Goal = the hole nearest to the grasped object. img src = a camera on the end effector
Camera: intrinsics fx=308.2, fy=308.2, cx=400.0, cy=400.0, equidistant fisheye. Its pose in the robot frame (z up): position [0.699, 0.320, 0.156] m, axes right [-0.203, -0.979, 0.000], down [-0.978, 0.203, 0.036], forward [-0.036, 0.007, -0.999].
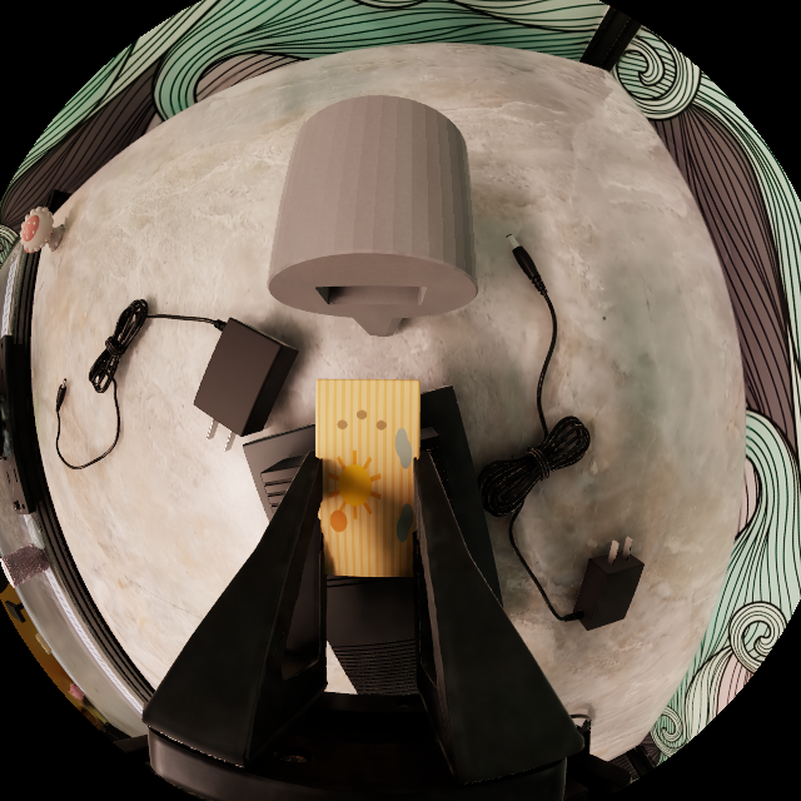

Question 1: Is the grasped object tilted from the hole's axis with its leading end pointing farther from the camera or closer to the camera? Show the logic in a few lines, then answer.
If it were straight, the grasped object would be seen about 89° from end-on
It's seen about 85° from end-on
Its tail end leans 89 - 85 = 4° closer to the camera, so its leading end points farther from the camera
Answer: farther
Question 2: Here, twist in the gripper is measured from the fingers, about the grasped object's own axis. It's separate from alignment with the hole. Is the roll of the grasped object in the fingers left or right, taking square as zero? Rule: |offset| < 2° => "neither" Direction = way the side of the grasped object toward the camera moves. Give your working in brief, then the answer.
Across its leading end, its midline runs from x=322, y=380 to x=418, y=381
Square in the fingers, that would run from x=322, y=380 to x=418, y=381
So it's rolled about 0°
Answer: neither
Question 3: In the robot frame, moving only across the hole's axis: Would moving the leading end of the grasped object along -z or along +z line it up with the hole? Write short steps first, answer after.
Move right ≈ 0.1 mm, along [-0.22, -0.97, -0.10]
Move farther from the camera ≈ -4.6 mm, along [0.02, 0.10, -1.00]
z: 0.1 × -0.1 + -4.6 × -1.0 = 4.6 mm
Answer: +z
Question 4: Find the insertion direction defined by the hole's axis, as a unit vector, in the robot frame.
[0.98, -0.22, 0.00]
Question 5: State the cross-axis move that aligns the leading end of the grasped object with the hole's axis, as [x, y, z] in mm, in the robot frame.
[-0.1, -0.5, 4.6]
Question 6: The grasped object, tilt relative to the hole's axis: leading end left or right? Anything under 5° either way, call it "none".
none
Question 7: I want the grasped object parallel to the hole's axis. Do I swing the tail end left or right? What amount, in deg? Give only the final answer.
0°
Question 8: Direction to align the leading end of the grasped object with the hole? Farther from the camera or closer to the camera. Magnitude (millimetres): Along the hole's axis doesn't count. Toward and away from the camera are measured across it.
closer, 4.6 mm
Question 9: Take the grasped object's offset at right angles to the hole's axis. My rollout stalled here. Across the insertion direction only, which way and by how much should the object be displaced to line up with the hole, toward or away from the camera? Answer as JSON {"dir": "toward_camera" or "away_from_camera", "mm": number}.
{"dir": "toward_camera", "mm": 4.6}
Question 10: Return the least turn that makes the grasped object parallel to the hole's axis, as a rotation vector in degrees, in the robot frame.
[-1, -3, 0]
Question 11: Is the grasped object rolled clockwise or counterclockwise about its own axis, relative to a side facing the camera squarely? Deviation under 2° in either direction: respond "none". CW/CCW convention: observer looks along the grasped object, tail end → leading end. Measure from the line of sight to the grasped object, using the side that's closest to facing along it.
counterclockwise
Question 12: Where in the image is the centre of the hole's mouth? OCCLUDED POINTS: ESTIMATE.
x=372, y=295
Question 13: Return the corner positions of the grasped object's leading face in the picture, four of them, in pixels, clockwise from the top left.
x=315, y=378, x=420, y=379, x=415, y=383, x=328, y=383
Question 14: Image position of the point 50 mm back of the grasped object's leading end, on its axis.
x=369, y=542
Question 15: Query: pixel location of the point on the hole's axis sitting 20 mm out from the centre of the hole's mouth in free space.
x=370, y=364
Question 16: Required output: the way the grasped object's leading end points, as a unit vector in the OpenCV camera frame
[0.01, -1.00, 0.02]
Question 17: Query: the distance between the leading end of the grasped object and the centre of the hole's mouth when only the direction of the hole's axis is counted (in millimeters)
24.5 mm
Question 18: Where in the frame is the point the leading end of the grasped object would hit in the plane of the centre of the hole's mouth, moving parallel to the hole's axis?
x=371, y=300
